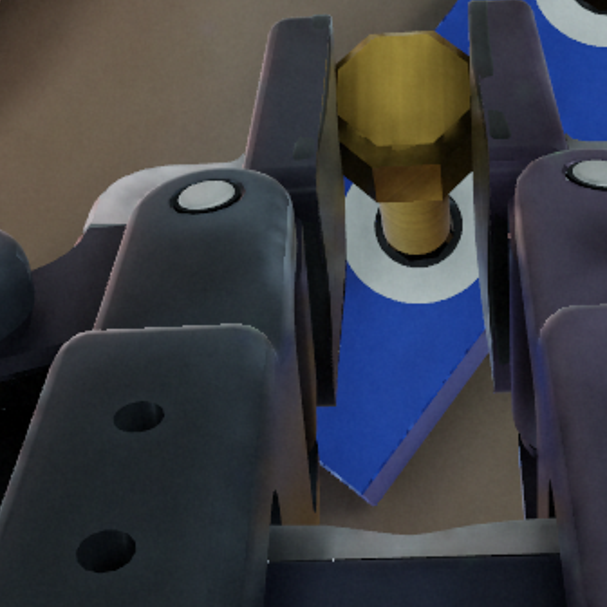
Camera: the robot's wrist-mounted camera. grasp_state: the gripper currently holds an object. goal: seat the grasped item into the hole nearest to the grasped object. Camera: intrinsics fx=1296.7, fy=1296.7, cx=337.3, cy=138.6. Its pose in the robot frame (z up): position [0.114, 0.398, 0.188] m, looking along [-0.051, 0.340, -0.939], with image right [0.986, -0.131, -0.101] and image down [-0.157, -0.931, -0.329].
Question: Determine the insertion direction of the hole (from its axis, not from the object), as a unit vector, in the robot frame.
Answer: [0.00, 0.00, -1.00]
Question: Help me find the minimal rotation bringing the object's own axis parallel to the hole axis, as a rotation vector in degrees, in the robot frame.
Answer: [12, -2, 0]
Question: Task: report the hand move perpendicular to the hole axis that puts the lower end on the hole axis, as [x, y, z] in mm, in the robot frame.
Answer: [0.2, 5.1, 0.0]
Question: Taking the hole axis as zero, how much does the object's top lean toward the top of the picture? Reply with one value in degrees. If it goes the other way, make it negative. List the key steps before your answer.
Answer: Lower end at (417, 232)
30 mm back along its center line: (403, 93)
If it were straight, that would be at (403, 151)
The difference has a component of 60.8 px toward the top of the picture
At about 9.52 px/mm, that's 60.8 / 9.52 = 6.4 mm
Its top leans asin(6.4 / 30) = 12° that way, so its lower end points toward the bottom of the picture
Answer: 12
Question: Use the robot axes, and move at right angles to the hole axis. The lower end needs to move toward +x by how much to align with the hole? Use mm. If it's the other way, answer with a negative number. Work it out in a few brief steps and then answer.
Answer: Move to the right ≈ -0.4 mm, along [0.99, -0.13, 0.00]
Move toward the bottom of the picture ≈ -5.1 mm, along [-0.13, -0.99, 0.00]
x: -0.4 × 0.99 + -5.1 × -0.13 = 0.3 mm
Answer: 0.3
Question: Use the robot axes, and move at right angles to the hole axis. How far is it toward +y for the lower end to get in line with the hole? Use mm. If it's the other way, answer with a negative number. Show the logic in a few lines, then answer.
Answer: Move to the right ≈ -0.4 mm, along [0.99, -0.13, 0.00]
Move toward the bottom of the picture ≈ -5.1 mm, along [-0.13, -0.99, 0.00]
y: -0.4 × -0.13 + -5.1 × -0.99 = 5.1 mm
Answer: 5.1
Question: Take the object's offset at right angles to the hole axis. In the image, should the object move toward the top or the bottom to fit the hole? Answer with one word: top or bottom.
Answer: top
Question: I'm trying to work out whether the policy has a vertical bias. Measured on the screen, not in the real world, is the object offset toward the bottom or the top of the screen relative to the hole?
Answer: Bottom
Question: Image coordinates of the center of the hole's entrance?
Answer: (418, 224)
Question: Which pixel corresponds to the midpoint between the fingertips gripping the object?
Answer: (404, 96)
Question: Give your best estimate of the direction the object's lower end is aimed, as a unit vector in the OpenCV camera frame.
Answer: [0.10, 0.52, 0.85]
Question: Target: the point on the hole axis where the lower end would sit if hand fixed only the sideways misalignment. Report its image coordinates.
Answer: (412, 191)
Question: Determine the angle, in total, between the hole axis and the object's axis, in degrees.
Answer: 12°
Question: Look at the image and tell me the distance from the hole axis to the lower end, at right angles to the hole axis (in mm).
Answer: 5.1 mm
